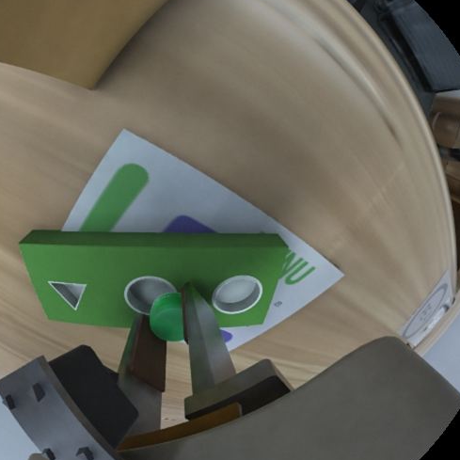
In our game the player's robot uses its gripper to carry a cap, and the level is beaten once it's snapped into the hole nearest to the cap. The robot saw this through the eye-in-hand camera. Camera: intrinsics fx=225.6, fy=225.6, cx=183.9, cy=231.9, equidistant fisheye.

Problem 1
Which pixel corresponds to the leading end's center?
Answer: (173, 310)
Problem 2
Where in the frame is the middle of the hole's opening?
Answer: (151, 297)
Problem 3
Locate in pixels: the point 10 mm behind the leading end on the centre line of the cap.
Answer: (174, 320)
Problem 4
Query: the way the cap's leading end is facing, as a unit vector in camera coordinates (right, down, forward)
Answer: [-0.06, -0.28, 0.96]
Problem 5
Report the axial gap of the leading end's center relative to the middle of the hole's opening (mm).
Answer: 3
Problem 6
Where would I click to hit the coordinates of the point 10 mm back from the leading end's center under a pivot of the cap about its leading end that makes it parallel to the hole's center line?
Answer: (174, 322)
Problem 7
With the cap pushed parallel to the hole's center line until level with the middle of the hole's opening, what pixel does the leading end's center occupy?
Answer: (173, 307)
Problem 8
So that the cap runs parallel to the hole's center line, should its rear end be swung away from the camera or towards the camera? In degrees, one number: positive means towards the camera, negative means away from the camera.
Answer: -10
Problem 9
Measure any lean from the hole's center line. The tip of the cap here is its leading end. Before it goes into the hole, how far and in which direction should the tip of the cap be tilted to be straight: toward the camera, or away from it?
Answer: 10° toward the camera
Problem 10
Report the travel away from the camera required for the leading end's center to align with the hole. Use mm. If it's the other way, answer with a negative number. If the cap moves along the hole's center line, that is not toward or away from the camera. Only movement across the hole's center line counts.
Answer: -8
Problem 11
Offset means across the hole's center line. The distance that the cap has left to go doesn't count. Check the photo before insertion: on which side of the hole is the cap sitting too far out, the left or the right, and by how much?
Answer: The right, 15 mm
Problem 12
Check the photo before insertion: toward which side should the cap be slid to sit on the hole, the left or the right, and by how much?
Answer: The left, 15 mm
